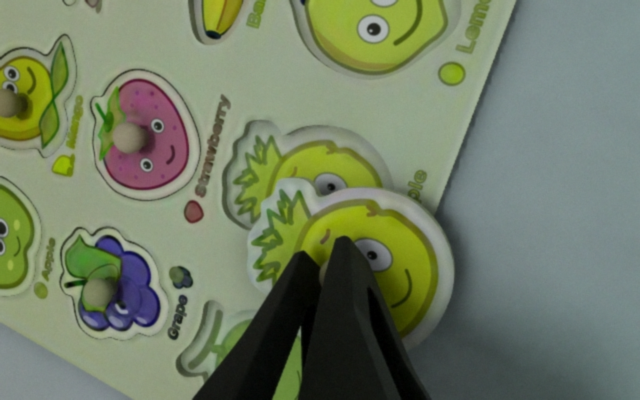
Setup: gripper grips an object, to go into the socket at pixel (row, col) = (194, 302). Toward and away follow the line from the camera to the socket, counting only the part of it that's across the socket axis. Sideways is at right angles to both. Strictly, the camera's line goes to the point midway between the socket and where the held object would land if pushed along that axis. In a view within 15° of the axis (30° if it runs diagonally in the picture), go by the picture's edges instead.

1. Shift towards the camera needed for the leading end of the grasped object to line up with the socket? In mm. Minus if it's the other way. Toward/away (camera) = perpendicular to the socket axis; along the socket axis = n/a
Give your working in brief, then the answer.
Leading end at (345, 262), socket at (302, 194)
Gap along the axis ≈ 18.7 mm
Pushed straight in, it lands at (360, 248)
Its miss has a component of 23.0 px towards the camera
Scale that way ≈ 2.67 px/mm
Offset = 23.0 / 2.67 = 8.6 mm
So: -8.6

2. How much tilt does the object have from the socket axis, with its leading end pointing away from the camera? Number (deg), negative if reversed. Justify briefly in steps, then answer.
If it were straight, the object would be seen about 22° from end-on
It's seen about 22° from end-on
Its back end leans 22 - 22 = 0°
So: 0

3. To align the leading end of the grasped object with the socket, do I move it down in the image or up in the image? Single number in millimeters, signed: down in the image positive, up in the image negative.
-26.5

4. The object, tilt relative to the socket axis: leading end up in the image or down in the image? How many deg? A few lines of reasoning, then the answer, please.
Leading end at (345, 262)
10 mm back along its center line: (336, 271)
If it were straight, that would be at (336, 270)
The difference has a component of 0.1 px down in the image
At about 3.49 px/mm, that's 0.1 / 3.49 = 0.0 mm
Its back end leans asin(0.0 / 10) = 0° that way
So: 0 degrees
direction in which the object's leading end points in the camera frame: [0.33, -0.14, 0.94]
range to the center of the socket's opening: 16.4 cm
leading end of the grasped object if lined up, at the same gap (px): (281, 201)
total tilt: 0 degrees
